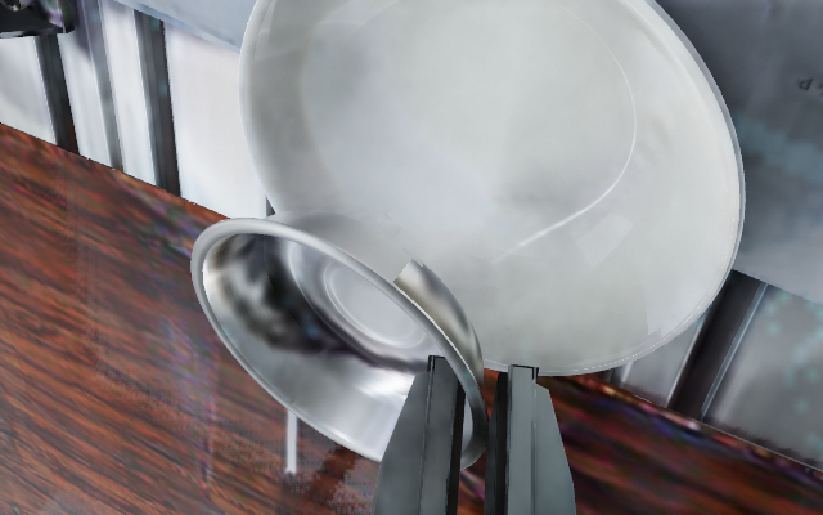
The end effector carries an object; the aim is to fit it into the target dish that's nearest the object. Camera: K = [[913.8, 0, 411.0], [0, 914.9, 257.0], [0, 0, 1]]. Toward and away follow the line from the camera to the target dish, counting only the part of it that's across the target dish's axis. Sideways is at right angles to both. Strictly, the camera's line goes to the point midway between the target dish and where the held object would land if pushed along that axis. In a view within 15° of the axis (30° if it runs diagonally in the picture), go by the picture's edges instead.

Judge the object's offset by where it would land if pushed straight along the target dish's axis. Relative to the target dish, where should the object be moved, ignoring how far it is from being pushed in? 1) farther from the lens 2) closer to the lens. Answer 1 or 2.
2

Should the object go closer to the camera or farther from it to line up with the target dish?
Closer

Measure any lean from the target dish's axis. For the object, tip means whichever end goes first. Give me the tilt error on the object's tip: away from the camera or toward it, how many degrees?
Toward the camera, 9°

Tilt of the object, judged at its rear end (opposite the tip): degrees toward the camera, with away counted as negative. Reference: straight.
-9°
